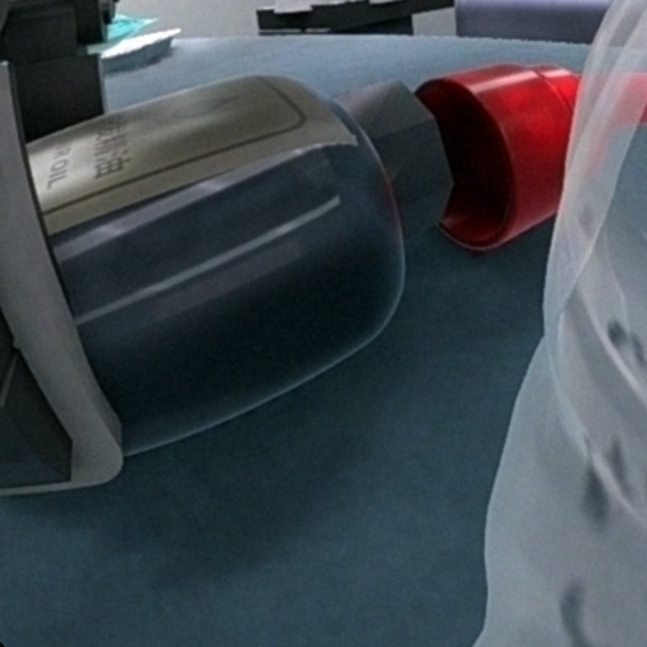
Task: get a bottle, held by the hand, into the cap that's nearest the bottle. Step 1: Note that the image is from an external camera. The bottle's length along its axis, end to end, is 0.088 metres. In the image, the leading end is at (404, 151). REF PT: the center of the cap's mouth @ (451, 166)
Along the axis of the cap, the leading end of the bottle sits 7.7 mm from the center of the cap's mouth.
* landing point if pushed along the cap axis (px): (440, 139)

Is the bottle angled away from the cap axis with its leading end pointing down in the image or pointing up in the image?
up

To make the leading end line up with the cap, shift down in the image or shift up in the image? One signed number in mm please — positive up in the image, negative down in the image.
-5.1

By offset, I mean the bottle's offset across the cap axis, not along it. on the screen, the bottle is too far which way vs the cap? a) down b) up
b

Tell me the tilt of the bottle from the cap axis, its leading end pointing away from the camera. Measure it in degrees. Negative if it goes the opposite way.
-2

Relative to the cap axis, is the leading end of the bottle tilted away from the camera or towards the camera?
towards
